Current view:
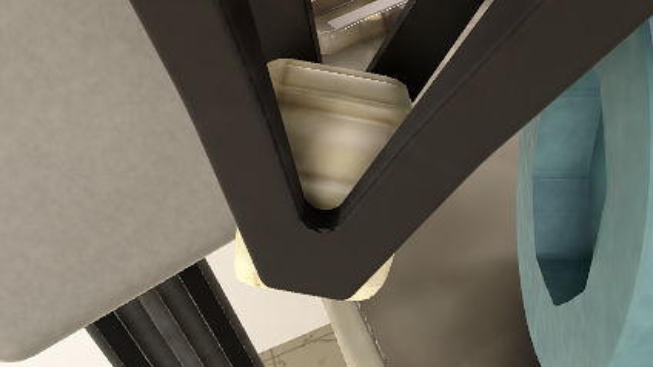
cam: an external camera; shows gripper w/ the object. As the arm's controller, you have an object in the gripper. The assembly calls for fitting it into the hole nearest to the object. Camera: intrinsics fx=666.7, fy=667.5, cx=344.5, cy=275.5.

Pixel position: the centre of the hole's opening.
[562, 181]

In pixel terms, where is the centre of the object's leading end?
[393, 196]

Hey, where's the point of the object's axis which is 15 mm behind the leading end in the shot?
[309, 182]

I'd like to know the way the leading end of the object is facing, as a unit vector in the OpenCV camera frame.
[0.99, 0.15, 0.08]

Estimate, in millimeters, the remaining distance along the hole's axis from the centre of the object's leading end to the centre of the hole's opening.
28 mm

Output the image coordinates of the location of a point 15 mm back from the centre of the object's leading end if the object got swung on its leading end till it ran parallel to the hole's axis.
[308, 196]

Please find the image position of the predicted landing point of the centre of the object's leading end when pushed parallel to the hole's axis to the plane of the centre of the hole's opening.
[555, 195]

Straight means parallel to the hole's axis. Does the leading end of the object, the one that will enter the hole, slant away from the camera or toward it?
away

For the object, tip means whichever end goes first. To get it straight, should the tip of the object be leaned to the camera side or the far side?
Lean it 5.6° to the camera side.

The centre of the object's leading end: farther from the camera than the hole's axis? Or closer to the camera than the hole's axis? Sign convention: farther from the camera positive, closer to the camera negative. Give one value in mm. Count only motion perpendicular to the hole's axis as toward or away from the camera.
4

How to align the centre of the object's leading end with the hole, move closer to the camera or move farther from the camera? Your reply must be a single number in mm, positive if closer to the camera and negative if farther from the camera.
4

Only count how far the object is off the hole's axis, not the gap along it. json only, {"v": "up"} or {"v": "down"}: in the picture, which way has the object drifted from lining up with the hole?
{"v": "down"}

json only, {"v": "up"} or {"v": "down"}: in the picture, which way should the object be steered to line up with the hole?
{"v": "up"}

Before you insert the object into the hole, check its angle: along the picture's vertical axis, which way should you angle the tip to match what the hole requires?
Up

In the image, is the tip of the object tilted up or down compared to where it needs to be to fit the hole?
down
